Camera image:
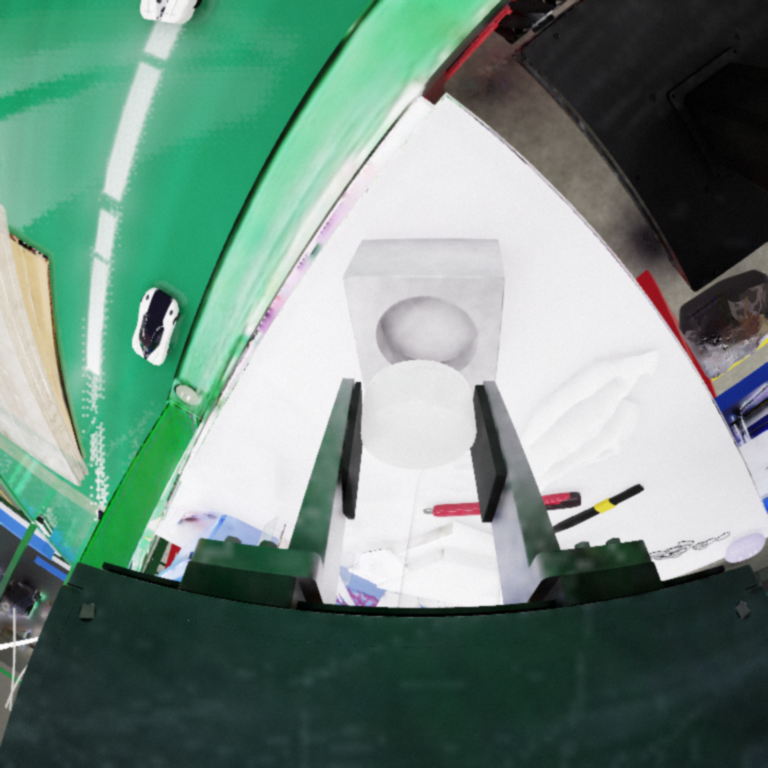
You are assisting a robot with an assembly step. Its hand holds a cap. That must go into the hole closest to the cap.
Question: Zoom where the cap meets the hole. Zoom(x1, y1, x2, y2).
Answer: zoom(320, 230, 590, 500)
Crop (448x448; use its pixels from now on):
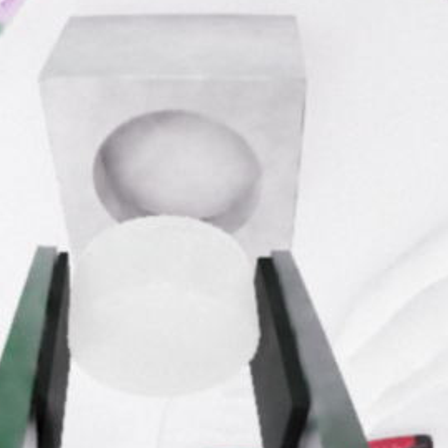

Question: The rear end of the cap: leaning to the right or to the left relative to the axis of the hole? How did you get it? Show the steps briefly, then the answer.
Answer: Leading end at (162, 279)
10 mm back along its center line: (163, 316)
If it were straight, that would be at (156, 314)
The difference has a component of 6.7 px to the right
At about 4.86 px/mm, that's 6.7 / 4.86 = 1.4 mm
Its rear end leans asin(1.4 / 10) = 8° that way, so its leading end points to the left
=> Right

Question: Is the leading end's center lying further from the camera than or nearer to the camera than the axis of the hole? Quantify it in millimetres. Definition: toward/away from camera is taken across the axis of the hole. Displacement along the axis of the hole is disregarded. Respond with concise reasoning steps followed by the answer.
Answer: Leading end at (162, 279), hole at (177, 183)
Gap along the axis ≈ 31.1 mm
Pushed straight in, it lands at (175, 190)
Its miss has a component of 7.5 px further from the camera
Scale that way ≈ 3.14 px/mm
Offset = 7.5 / 3.14 = 2.4 mm
=> Further, 2.4 mm

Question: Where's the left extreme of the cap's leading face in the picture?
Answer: (73, 275)

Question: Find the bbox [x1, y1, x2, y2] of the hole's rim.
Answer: [92, 109, 263, 246]

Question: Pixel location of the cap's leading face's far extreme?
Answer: (153, 333)

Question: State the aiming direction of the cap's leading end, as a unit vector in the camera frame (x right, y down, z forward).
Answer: [0.03, -0.72, 0.69]

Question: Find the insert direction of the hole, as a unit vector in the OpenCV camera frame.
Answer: [0.17, -0.69, 0.70]

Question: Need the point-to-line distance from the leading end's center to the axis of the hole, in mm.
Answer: 2.4 mm
